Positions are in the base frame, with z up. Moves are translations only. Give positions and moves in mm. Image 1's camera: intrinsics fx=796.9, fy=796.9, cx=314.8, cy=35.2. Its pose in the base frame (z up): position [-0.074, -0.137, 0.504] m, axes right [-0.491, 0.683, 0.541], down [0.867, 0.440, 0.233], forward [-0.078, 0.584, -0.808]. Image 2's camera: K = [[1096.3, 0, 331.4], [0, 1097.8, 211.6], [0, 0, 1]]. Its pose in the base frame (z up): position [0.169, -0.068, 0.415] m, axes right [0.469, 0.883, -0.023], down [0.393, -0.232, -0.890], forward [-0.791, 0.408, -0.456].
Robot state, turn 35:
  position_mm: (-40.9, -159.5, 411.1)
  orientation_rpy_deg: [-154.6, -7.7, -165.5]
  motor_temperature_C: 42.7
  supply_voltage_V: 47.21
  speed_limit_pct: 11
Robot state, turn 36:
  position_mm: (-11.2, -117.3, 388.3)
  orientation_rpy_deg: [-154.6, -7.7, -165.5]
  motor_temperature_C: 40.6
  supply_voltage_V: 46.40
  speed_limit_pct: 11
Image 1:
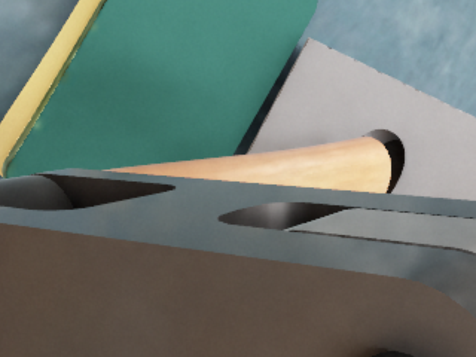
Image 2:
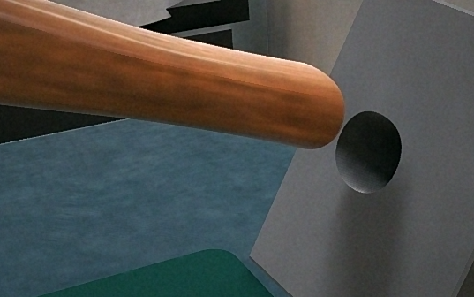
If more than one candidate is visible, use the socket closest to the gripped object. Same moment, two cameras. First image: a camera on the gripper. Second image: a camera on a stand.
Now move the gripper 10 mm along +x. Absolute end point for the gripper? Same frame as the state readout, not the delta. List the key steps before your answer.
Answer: Now at (-11.2, -117.3, 388.3)
Move by (10.0, 0.0, 0.0)
x: -11.2 + 10.0 = -1.2
y: -117.3 + 0.0 = -117.3
z: 388.3 + 0.0 = 388.3
=> (-1.2, -117.3, 388.3)
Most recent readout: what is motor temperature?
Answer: 40.6 C
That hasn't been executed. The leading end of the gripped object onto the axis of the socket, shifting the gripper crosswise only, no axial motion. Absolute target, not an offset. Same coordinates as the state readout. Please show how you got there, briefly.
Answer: Now at (-11.2, -117.3, 388.3)
Move by (-3.5, -3.0, -5.2)
x: -11.2 - 3.5 = -14.7
y: -117.3 - 3.0 = -120.3
z: 388.3 - 5.2 = 383.1
=> (-14.7, -120.3, 383.1)
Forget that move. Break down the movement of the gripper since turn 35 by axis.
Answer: (29.7, 42.2, -22.8)
